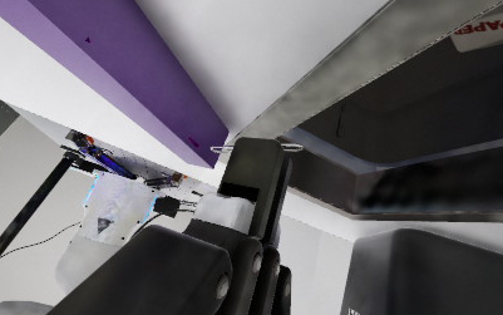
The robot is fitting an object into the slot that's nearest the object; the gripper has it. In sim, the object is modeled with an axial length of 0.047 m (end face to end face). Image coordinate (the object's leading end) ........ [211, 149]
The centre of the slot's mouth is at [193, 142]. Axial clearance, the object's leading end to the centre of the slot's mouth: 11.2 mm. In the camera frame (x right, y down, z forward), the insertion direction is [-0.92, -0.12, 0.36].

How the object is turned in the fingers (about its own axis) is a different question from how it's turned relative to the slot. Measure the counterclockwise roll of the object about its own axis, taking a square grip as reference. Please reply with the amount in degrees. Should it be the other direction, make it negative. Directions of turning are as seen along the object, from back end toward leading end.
10
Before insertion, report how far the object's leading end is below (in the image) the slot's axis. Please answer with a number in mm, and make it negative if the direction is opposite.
2.0
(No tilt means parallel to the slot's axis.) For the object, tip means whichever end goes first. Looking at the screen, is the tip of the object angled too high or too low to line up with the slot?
Too low
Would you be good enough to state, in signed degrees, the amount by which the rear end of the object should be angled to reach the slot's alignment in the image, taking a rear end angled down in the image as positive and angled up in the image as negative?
+10°
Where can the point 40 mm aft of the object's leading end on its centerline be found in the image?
[288, 148]
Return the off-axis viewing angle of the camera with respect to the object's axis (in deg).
56°
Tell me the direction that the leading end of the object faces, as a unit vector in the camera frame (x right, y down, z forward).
[-0.93, 0.06, 0.35]
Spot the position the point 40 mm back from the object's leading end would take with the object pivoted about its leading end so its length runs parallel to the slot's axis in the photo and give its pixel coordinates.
[287, 164]
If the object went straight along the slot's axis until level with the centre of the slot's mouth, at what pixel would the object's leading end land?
[193, 146]
